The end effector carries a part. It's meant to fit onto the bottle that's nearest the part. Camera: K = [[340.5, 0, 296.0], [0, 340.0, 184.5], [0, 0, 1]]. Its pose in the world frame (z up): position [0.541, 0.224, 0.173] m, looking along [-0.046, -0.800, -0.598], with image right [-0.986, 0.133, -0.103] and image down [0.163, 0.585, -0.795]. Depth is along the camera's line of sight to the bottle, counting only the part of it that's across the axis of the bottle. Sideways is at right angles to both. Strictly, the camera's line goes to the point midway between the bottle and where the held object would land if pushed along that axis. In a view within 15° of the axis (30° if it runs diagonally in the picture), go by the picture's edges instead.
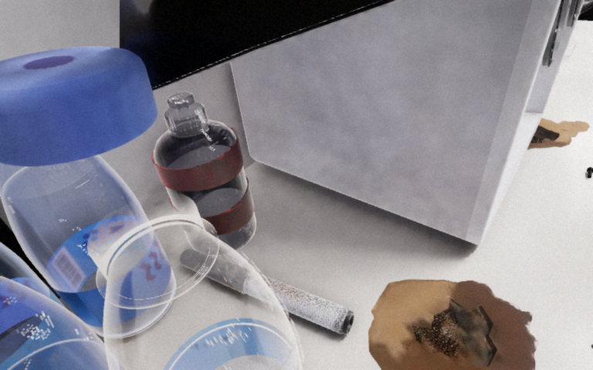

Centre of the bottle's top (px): (159,253)
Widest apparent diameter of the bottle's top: 130 px
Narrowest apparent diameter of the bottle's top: 78 px
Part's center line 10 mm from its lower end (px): (58,79)
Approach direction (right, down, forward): [0.10, 0.79, 0.60]
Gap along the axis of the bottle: 38 mm
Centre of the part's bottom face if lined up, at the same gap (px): (94,127)
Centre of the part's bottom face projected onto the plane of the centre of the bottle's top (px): (147,251)
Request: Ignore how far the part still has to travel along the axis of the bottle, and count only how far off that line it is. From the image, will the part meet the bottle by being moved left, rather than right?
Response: No
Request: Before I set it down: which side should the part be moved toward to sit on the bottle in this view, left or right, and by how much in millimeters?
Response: Right, 2 millimeters
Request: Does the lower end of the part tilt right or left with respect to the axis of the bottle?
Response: Left
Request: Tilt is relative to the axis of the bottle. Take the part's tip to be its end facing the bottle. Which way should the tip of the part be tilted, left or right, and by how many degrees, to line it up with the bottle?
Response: Right, 4 degrees
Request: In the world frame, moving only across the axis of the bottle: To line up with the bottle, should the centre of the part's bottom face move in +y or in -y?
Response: +y
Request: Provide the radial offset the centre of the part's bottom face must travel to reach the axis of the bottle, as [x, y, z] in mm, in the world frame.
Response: [-3.5, 1.5, 0.0]
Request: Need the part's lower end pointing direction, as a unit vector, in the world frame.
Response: [0.07, 0.01, -1.00]
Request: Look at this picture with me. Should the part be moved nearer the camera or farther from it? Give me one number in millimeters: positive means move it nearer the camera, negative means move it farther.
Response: +3 mm
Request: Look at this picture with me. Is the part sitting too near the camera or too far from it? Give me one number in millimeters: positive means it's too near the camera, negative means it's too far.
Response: -3 mm
